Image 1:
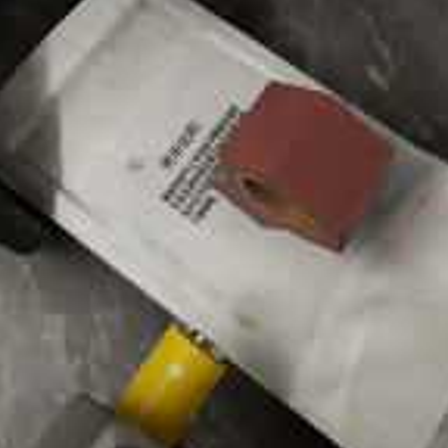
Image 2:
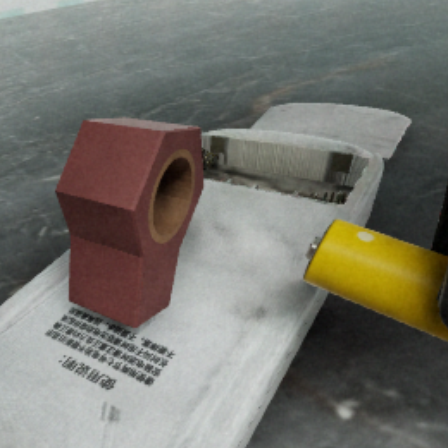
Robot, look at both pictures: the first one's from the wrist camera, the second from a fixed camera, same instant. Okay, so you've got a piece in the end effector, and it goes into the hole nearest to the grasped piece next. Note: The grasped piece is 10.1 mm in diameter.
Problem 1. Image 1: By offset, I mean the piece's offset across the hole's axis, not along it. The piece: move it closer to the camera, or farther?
Closer

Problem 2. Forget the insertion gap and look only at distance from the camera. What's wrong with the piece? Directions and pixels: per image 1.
Too far from the camera.

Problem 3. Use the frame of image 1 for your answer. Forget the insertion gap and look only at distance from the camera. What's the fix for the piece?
Move it toward the camera.

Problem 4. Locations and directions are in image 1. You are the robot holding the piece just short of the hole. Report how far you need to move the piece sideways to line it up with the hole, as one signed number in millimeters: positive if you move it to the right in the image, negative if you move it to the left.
-2 mm

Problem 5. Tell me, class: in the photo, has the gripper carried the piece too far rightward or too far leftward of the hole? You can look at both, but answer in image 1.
It has carried it too far rightward.

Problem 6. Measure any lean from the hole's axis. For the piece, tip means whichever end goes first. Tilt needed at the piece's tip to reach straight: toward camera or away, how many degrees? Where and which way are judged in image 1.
Away, 8.7°

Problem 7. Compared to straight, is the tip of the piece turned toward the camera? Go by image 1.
Yes
